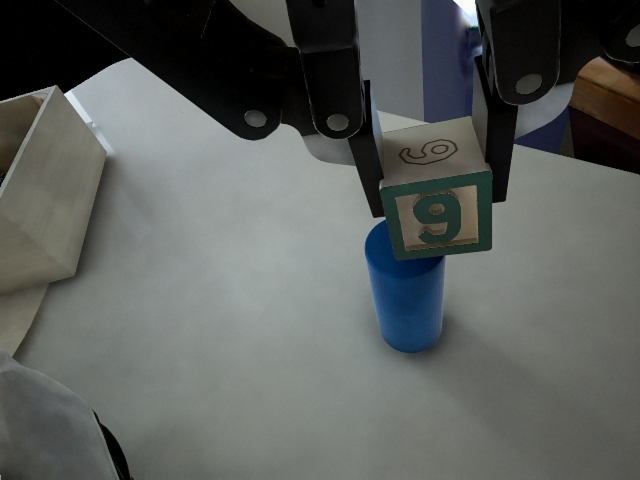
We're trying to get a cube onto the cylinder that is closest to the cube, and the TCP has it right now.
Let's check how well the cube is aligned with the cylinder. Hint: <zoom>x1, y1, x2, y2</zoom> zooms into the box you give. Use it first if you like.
<zoom>270, 120, 570, 420</zoom>
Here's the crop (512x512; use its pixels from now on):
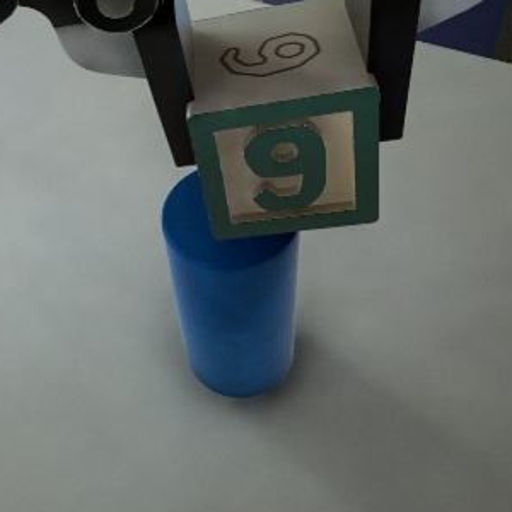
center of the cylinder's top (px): (228, 210)
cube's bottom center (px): (285, 177)
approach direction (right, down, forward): [0.20, 0.63, 0.75]
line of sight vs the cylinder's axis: 39 degrees
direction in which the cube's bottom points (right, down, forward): [0.27, 0.71, 0.66]
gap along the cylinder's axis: 6 mm
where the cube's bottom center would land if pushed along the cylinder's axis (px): (285, 197)
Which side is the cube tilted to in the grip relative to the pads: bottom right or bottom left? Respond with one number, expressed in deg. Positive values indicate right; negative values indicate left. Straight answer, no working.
0
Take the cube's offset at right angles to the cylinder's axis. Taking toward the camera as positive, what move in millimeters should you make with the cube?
3 mm
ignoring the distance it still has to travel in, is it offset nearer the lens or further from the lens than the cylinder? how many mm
further from the lens, 3 mm
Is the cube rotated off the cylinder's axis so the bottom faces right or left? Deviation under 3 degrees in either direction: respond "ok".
right
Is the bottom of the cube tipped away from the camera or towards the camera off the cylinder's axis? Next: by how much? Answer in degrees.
towards, 6 degrees
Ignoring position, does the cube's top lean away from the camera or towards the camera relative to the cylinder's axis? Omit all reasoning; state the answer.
away
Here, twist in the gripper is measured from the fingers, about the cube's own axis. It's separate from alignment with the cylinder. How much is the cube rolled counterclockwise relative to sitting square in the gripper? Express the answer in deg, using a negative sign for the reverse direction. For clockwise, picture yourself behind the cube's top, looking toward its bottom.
0
